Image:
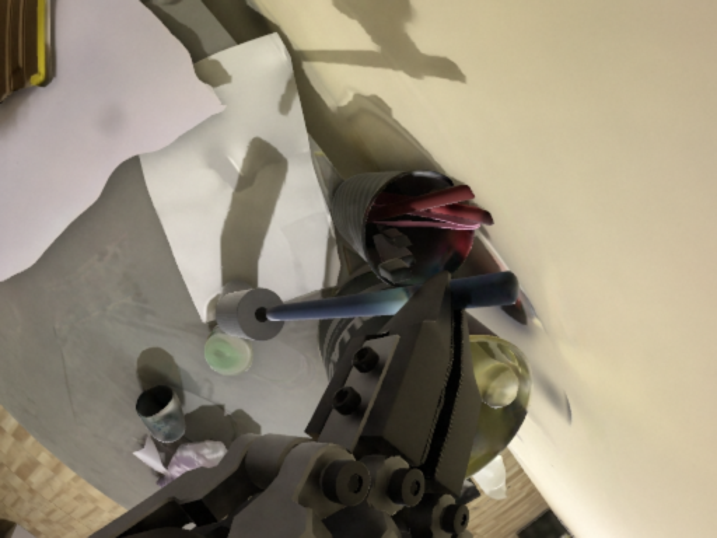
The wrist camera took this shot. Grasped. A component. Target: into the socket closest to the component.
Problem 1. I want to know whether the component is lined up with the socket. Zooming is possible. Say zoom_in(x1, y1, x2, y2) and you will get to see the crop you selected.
zoom_in(200, 230, 350, 380)
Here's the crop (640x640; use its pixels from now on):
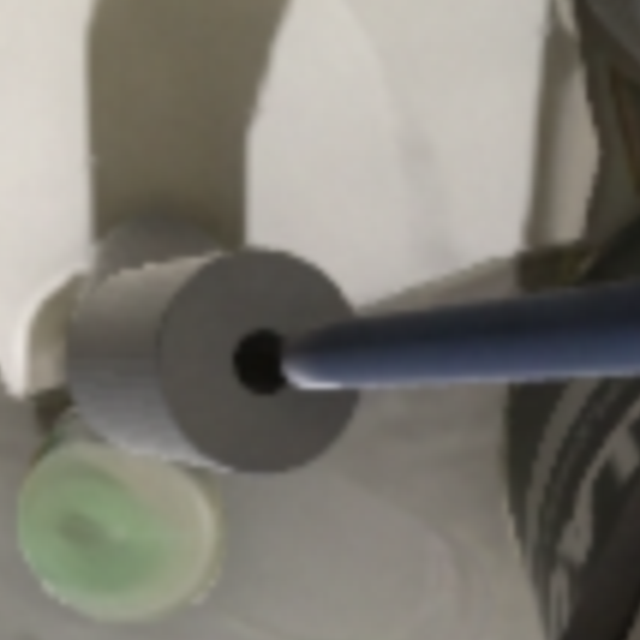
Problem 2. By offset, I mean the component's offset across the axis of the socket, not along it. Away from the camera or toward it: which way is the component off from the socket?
toward
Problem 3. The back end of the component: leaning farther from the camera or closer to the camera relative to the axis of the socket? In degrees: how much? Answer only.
1 deg farther
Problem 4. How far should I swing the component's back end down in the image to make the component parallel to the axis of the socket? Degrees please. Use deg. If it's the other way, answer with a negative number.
+2
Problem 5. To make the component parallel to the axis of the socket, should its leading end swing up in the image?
yes
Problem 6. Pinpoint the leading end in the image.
[306, 356]
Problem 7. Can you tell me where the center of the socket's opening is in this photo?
[264, 362]
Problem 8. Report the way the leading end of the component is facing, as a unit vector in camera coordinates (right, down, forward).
[-0.62, 0.14, 0.77]
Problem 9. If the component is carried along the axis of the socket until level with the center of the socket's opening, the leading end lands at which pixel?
[251, 356]
